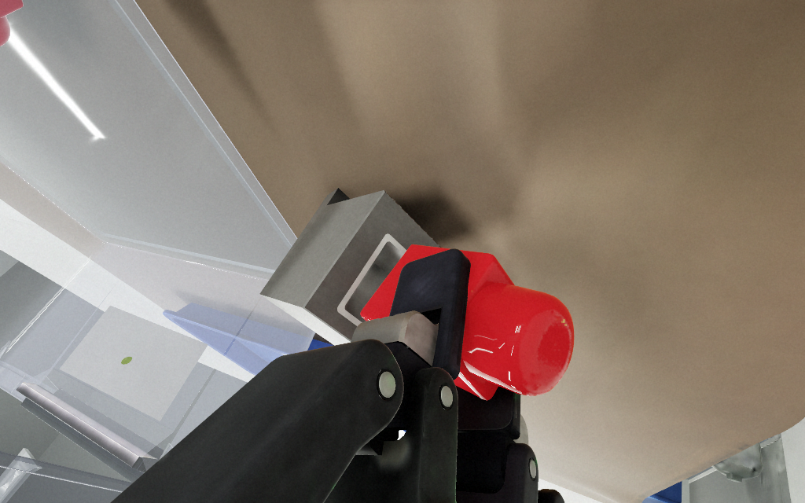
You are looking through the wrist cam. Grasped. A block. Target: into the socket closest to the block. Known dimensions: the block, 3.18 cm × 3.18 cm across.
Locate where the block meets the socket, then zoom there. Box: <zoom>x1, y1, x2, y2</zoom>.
<zoom>230, 100, 570, 440</zoom>
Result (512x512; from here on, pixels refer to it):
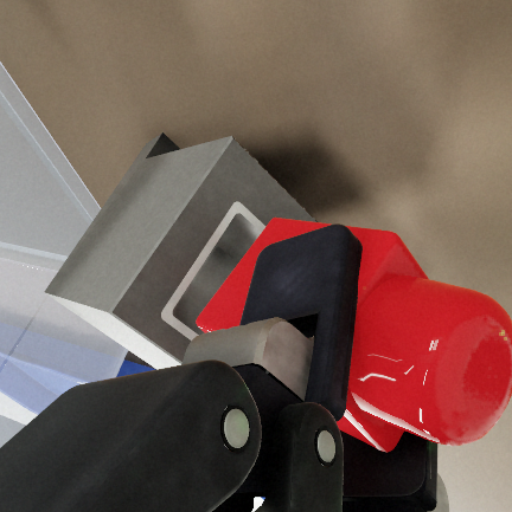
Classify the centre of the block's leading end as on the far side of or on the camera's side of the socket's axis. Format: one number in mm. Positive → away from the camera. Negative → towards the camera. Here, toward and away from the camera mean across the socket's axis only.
-3.7
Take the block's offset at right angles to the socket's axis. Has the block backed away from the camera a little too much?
No
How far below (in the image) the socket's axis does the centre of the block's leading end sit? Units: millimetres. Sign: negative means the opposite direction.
+1.8
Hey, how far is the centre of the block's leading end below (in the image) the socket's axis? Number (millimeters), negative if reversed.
+1.8
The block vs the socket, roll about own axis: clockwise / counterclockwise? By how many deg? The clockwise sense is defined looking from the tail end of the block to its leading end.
clockwise, 4°
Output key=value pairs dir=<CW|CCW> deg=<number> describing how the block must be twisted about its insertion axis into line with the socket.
dir=CCW deg=4
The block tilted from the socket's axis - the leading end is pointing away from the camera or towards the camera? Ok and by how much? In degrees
towards, 4°
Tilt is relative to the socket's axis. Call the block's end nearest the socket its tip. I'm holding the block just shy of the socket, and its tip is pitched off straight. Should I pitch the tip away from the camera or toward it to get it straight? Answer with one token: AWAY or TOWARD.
AWAY
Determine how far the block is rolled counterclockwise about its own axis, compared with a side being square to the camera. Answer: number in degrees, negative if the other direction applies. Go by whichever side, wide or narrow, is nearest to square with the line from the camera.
-23
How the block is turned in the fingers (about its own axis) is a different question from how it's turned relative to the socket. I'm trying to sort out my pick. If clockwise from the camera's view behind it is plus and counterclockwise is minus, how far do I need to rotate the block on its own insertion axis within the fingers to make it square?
-2°
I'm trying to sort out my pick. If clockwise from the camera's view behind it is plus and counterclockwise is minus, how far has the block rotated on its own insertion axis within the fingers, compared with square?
2°
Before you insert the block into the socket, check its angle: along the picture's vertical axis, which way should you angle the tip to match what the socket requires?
Down
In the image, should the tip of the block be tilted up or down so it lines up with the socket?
down
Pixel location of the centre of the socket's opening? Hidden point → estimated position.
(247, 295)
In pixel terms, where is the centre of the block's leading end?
(273, 307)
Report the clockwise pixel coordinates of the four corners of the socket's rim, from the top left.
(237, 210), (313, 280), (257, 378), (170, 313)
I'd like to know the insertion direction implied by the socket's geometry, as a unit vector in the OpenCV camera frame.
[-0.56, 0.01, 0.83]
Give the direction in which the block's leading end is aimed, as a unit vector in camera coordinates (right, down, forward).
[-0.60, -0.09, 0.80]
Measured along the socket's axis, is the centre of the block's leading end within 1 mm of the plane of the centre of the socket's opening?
no
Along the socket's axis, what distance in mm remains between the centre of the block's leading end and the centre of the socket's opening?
17.7 mm
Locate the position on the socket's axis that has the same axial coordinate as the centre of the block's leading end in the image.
(286, 301)
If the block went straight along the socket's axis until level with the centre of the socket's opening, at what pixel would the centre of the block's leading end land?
(235, 300)
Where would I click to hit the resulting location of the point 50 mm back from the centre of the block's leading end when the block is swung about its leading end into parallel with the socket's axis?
(444, 337)
